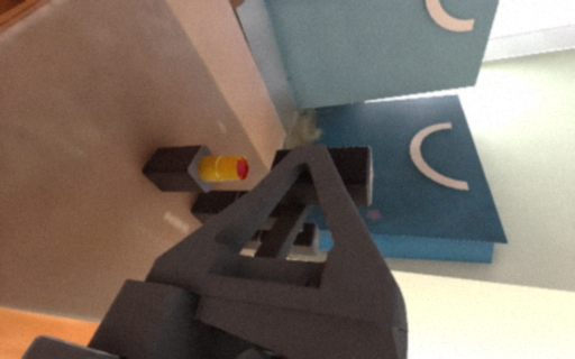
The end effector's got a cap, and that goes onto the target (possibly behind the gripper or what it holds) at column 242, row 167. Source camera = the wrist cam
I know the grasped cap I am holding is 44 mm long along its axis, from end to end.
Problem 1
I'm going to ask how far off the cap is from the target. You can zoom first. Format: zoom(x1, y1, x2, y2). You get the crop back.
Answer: zoom(190, 60, 400, 270)
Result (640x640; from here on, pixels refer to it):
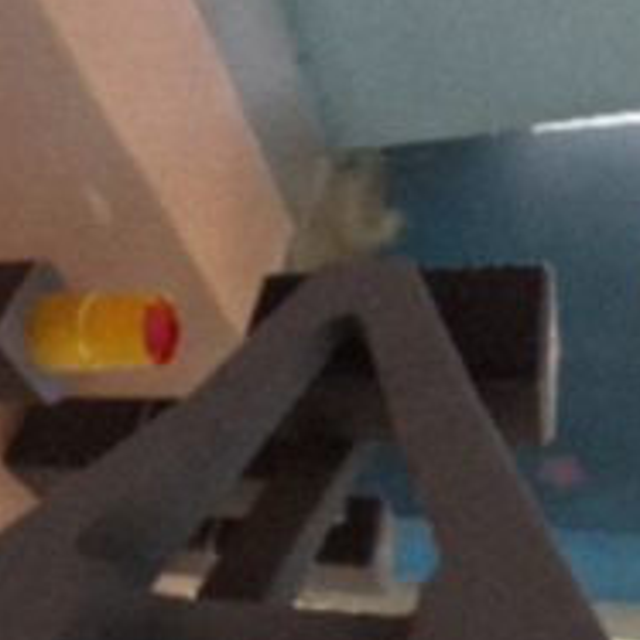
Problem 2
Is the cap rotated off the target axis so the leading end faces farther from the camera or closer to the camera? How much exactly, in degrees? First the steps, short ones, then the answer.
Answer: If it were straight, the cap would be seen about 67° from end-on
It's seen about 67° from end-on
Its tail end leans 67 - 67 = 0°
Final answer: 0°
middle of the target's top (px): [160, 328]
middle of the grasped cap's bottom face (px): [272, 356]
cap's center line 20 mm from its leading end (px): [391, 356]
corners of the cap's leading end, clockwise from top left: [268, 266], [303, 346], [276, 442], [233, 368]
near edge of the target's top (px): [139, 328]
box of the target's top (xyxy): [139, 291, 179, 366]
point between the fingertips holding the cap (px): [381, 314]
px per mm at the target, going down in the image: 5.7
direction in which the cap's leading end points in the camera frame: [-0.93, -0.01, 0.36]
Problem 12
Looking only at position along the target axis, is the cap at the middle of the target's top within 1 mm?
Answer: no
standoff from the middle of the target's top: 21.2 mm
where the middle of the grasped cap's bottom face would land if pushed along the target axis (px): [160, 357]
